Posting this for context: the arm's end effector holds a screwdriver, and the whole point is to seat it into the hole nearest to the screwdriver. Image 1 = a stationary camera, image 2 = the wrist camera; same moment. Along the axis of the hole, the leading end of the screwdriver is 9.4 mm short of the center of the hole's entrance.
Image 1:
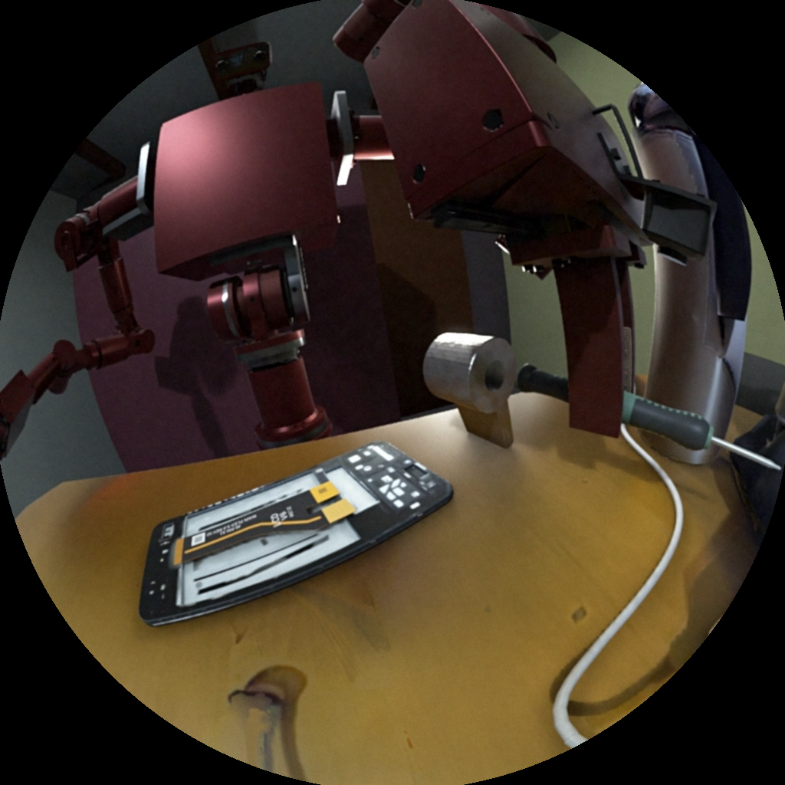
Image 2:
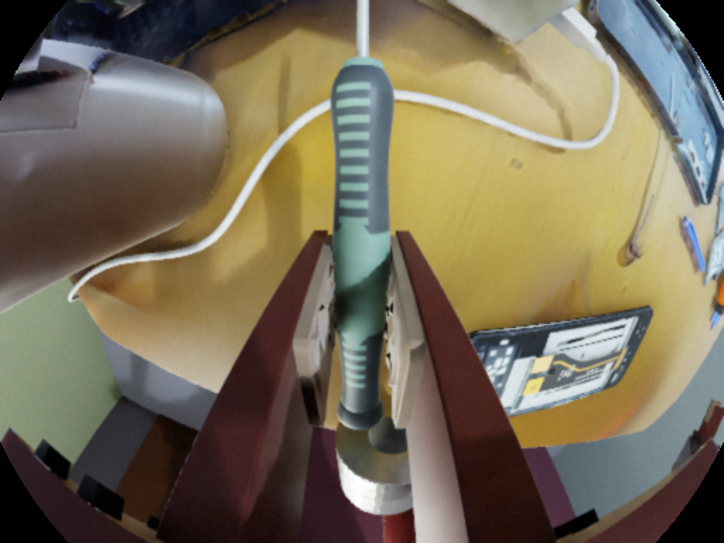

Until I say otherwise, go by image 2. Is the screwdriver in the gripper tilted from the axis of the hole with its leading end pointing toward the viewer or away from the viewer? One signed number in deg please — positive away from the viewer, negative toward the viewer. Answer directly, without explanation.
-2.6
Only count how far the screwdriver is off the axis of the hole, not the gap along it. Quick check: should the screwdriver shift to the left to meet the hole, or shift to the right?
It should shift to the right.
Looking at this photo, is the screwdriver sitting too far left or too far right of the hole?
It's sitting too far left.
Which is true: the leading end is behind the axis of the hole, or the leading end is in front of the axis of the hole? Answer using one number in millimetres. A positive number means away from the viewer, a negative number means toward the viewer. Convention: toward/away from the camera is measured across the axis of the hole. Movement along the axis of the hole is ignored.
0.7
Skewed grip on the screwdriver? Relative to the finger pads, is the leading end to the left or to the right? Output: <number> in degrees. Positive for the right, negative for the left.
-0.2
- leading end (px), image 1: (522, 377)
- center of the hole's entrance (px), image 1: (495, 376)
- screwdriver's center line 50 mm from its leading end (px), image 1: (612, 404)
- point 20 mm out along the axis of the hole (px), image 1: (527, 383)
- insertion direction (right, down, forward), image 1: [-0.50, -0.21, 0.84]
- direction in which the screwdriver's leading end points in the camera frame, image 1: [-0.50, -0.26, 0.83]
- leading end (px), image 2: (360, 416)
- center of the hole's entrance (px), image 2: (392, 434)
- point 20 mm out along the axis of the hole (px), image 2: (397, 399)
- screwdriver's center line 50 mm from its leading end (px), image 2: (361, 272)
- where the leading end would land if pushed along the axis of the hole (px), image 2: (360, 431)
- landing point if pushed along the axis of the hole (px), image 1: (508, 373)
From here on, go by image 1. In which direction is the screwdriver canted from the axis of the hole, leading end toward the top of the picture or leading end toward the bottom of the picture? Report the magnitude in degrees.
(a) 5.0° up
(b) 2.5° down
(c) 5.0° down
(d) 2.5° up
d
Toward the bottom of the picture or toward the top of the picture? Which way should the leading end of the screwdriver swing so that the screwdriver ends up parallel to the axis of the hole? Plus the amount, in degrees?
down, 2.5°
